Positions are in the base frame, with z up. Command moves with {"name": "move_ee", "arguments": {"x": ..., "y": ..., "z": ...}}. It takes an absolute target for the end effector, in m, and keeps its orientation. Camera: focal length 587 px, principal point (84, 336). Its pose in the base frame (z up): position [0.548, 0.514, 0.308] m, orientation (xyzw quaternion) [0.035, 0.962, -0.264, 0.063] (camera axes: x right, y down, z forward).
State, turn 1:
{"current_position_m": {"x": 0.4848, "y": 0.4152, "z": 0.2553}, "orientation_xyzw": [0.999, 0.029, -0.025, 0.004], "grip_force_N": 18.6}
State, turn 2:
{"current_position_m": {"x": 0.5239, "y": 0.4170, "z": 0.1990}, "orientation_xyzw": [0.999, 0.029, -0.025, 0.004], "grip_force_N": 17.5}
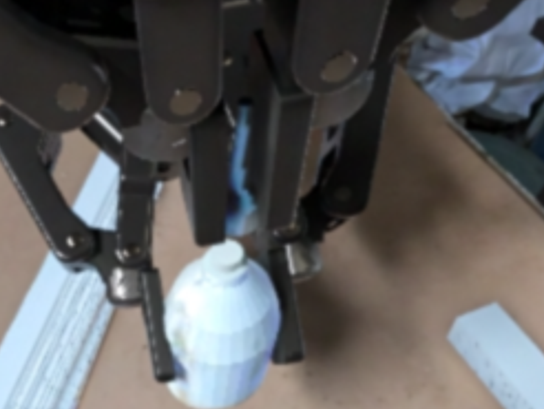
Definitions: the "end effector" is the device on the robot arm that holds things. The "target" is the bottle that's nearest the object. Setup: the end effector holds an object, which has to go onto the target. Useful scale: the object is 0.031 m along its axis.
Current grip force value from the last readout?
17.5 N
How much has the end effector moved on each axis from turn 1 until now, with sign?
{"x": 0.0391, "y": 0.0018, "z": -0.0563}
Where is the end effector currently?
{"x": 0.5239, "y": 0.4170, "z": 0.1990}
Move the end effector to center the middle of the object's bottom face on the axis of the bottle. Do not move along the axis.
{"name": "move_ee", "arguments": {"x": 0.5232, "y": 0.4091, "z": 0.1990}}
